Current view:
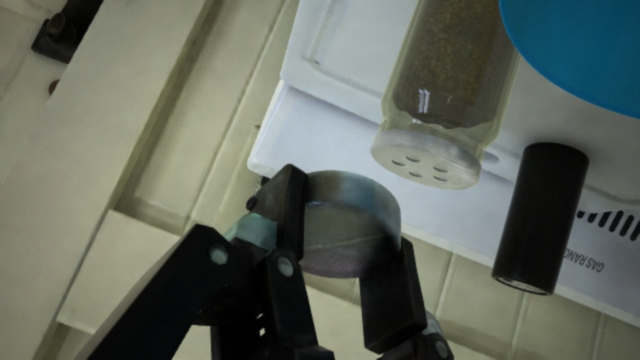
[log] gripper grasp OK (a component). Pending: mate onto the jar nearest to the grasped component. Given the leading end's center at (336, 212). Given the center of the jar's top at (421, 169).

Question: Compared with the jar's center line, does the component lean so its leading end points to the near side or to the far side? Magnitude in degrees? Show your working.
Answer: If it were straight, the component would be seen about 80° from end-on
It's seen about 52° from end-on
Its tail end leans 80 - 52 = 28° to the near side, so its leading end points to the far side
Answer: 28 deg to the far side
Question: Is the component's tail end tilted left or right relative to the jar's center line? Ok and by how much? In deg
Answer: 13 deg right
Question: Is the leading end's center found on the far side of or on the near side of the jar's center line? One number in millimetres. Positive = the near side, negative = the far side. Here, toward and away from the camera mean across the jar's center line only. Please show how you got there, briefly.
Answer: Leading end at (336, 212), jar at (421, 169)
Gap along the axis ≈ 23.5 mm
Pushed straight on, it lands at (358, 152)
Its miss has a component of 4.3 px to the far side
Scale that way ≈ 0.86 px/mm
Offset = 4.3 / 0.86 = 5.0 mm
Answer: -5.0
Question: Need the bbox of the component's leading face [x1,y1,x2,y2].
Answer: [275, 168, 400, 247]
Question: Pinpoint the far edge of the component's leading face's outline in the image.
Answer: (334, 247)
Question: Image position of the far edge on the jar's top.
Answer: (413, 182)
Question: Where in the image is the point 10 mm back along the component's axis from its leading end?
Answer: (334, 235)
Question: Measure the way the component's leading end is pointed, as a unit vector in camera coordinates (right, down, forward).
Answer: [0.11, -0.74, 0.66]
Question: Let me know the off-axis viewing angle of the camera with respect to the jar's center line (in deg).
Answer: 72
